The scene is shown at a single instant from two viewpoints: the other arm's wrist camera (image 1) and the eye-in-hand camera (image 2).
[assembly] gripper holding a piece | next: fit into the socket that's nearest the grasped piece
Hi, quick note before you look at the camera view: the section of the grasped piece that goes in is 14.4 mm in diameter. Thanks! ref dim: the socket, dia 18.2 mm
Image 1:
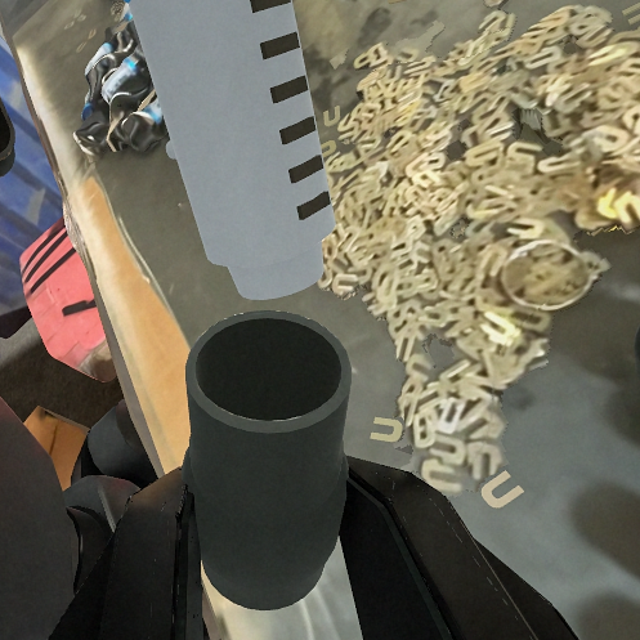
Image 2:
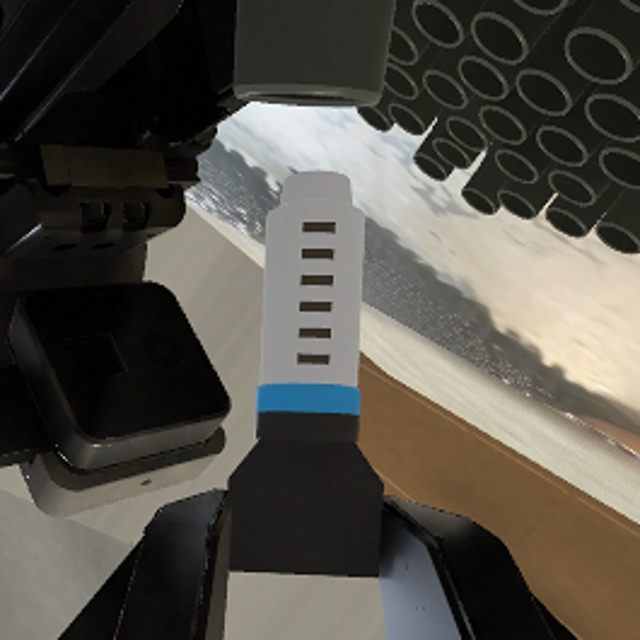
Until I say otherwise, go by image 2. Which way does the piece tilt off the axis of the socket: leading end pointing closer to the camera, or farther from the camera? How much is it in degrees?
farther, 21°
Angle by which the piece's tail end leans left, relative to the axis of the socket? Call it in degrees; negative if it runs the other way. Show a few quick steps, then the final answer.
Leading end at [316, 183]
50 mm back along its center line: [302, 519]
If it were straight, that would be at [285, 487]
The difference has a component of 17.8 px right
At about 6.09 px/mm, that's 17.8 / 6.09 = 2.9 mm
Its tail end leans asin(2.9 / 50) = 3° that way, so its leading end points left
Answer: -3
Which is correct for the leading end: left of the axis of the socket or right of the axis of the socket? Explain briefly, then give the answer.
Leading end at [316, 183], socket at [306, 99]
Gap along the axis ≈ 10.9 mm
Pushed straight in, it lands at [325, 100]
Its miss has a component of 19.3 px right
Scale that way ≈ 7.09 px/mm
Offset = 19.3 / 7.09 = 2.7 mm
Answer: right
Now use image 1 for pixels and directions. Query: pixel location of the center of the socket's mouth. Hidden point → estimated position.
[268, 362]
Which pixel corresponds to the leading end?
[280, 280]
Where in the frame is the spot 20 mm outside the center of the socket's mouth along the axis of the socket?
[270, 221]
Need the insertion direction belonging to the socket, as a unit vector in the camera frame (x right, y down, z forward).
[0.04, 0.70, 0.71]
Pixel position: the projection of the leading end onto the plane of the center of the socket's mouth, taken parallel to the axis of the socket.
[278, 349]
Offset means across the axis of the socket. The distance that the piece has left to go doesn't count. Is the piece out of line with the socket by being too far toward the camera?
No
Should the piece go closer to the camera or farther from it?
Closer
